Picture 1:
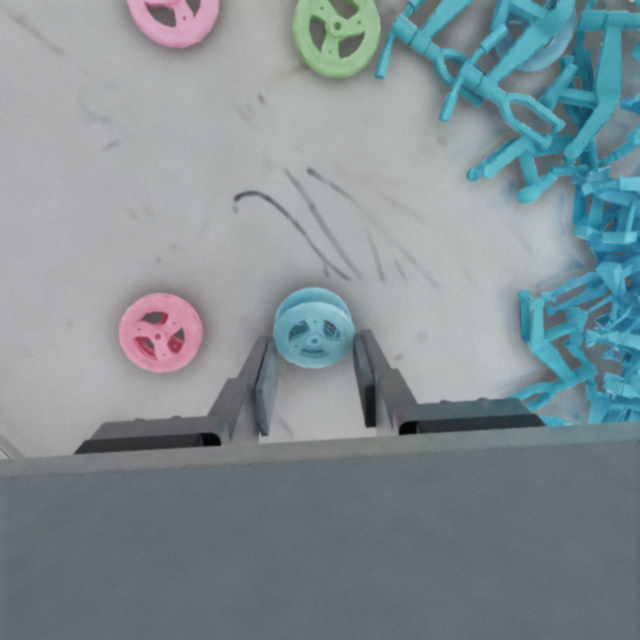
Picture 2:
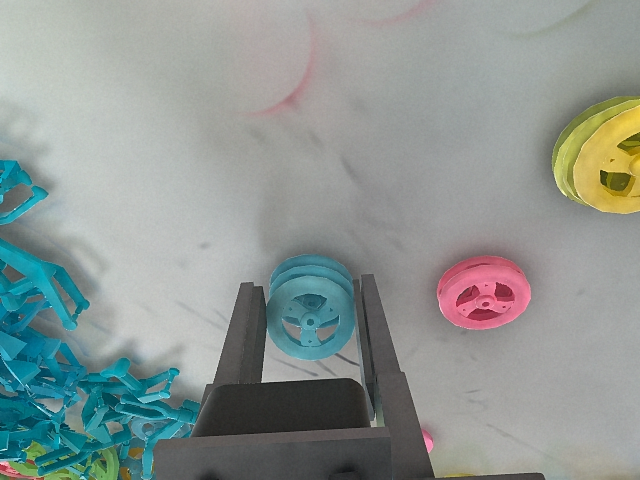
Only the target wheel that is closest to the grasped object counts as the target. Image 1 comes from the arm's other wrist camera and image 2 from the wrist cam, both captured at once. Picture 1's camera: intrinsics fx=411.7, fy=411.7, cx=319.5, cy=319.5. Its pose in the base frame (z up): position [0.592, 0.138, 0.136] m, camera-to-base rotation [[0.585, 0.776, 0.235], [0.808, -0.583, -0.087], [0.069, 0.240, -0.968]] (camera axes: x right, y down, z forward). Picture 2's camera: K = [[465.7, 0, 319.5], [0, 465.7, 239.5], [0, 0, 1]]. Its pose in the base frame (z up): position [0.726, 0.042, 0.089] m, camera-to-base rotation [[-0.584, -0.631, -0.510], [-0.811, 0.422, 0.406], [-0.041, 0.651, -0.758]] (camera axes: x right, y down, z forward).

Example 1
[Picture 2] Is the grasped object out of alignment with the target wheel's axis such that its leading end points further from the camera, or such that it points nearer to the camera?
Further
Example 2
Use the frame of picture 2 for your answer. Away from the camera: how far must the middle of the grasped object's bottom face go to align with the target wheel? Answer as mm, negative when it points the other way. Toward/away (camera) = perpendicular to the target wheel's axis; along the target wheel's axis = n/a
0.5
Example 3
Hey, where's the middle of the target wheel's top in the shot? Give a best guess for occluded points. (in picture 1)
(313, 327)
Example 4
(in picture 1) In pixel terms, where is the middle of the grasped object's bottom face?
(314, 332)
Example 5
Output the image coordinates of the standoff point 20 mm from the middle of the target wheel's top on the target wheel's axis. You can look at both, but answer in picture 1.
(316, 342)
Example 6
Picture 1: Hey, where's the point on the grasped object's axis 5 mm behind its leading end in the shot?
(314, 341)
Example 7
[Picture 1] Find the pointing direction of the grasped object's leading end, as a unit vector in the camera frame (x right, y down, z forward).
[-0.03, -0.62, 0.79]
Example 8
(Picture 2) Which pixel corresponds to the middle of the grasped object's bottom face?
(310, 315)
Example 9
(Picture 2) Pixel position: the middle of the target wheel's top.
(311, 304)
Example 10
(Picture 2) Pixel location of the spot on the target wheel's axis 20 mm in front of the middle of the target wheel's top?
(308, 351)
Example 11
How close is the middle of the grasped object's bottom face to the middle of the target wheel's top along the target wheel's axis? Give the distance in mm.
5.7 mm
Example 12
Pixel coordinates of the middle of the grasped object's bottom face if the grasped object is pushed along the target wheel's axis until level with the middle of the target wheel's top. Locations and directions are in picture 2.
(311, 303)
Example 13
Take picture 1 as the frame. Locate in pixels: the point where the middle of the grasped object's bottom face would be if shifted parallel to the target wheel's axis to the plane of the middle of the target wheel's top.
(313, 328)
